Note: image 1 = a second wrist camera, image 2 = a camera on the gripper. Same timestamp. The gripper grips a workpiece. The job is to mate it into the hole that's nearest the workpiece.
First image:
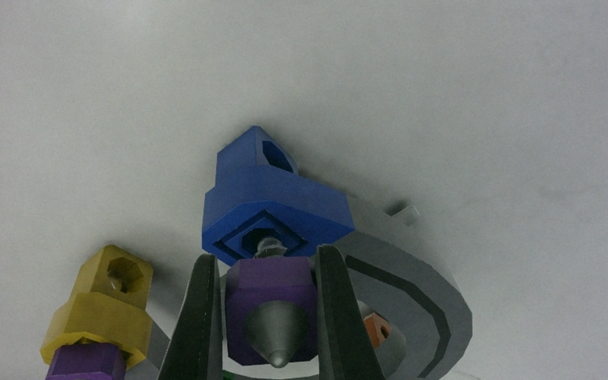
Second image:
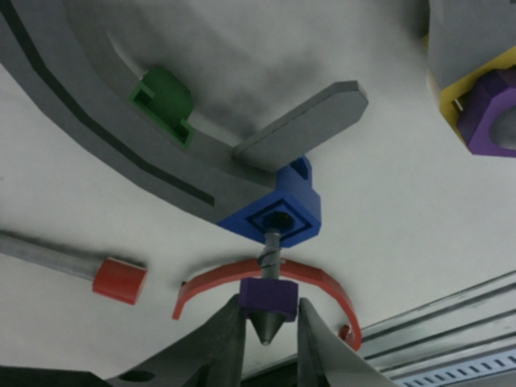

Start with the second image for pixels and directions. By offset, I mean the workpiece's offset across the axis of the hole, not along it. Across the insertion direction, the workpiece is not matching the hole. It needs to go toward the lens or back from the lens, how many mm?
Toward the lens, 2.5 mm.
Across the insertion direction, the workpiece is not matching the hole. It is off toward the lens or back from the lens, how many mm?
Back from the lens, 2.5 mm.
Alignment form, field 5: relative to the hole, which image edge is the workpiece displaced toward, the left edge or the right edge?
Left edge
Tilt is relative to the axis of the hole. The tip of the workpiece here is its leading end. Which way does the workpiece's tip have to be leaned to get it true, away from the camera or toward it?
Away
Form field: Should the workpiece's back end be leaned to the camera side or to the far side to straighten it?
The back end should be leaned 17° to the camera side.
